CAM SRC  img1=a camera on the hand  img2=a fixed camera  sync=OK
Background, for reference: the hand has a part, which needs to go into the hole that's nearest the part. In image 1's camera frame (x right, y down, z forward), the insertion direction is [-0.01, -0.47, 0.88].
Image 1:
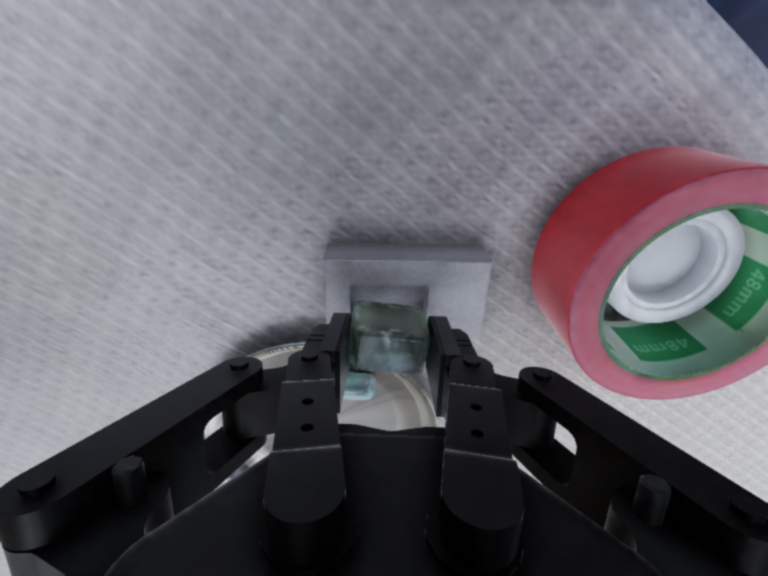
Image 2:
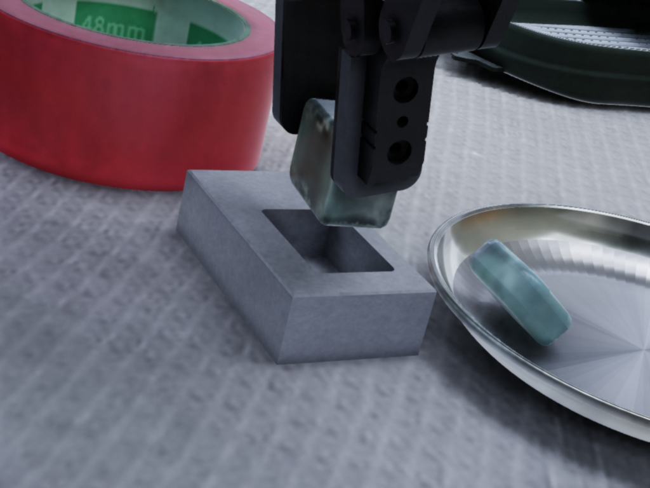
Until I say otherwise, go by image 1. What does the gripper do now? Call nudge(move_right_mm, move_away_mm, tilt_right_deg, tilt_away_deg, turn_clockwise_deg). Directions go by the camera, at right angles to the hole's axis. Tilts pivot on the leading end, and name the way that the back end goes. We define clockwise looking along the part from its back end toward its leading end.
nudge(0.4, 0.1, 1, 0, -7)
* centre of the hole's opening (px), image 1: (387, 307)
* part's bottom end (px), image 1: (387, 319)
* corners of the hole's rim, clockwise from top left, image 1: (347, 284), (429, 284), (425, 329), (348, 329)
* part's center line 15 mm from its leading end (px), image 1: (387, 339)
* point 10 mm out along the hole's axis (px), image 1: (388, 319)
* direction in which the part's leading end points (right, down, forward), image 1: [0.00, -0.47, 0.88]
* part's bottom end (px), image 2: (335, 205)
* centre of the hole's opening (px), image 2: (326, 239)
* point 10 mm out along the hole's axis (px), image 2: (334, 206)
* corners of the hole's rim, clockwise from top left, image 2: (259, 209), (335, 209), (397, 271), (316, 273)
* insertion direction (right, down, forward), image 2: [-0.22, 0.89, 0.41]
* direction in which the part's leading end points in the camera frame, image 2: [-0.22, 0.88, 0.42]
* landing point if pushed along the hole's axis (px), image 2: (326, 240)
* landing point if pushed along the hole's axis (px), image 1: (387, 307)
